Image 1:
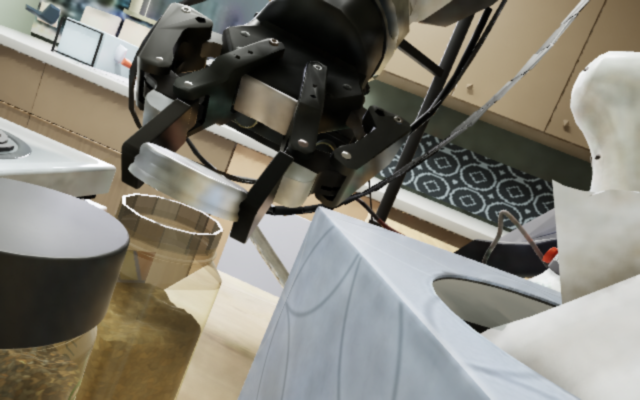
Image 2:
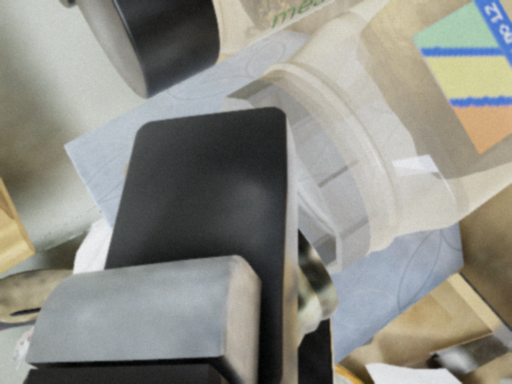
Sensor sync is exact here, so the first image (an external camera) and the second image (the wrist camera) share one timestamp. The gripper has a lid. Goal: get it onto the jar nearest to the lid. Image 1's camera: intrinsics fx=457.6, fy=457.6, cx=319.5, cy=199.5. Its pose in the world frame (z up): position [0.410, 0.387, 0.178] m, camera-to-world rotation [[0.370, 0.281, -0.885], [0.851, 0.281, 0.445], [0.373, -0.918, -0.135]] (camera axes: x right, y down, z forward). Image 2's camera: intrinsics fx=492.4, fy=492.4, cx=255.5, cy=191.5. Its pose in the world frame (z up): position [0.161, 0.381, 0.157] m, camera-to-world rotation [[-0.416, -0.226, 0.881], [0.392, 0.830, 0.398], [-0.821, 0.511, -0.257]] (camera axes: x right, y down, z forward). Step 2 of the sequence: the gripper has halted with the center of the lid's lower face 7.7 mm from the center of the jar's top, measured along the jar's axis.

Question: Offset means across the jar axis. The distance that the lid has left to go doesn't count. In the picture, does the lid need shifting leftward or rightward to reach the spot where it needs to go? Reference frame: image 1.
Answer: It needs shifting leftward.

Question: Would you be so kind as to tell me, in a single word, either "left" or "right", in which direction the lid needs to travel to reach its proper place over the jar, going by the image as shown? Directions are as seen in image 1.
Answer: left
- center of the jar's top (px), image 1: x=173, y=213
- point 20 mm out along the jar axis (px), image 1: x=191, y=163
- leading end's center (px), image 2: x=248, y=220

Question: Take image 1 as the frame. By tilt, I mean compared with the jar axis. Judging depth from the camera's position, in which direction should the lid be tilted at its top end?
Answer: Toward the camera's position

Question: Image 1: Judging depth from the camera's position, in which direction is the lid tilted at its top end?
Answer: Away from the camera's position
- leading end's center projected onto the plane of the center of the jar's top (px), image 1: x=178, y=213
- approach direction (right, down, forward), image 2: [0.82, -0.51, 0.26]
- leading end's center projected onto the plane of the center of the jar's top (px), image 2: x=282, y=198

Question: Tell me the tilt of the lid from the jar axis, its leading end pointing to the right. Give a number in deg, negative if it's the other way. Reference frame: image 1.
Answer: -7
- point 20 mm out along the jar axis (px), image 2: x=183, y=246

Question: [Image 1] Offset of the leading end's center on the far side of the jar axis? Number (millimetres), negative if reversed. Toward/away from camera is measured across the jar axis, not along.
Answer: 1.4
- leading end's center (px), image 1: x=185, y=195
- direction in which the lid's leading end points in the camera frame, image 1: [-0.45, 0.89, 0.00]
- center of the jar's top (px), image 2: x=276, y=188

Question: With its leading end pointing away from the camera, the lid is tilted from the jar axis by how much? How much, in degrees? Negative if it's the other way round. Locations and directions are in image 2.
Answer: 1
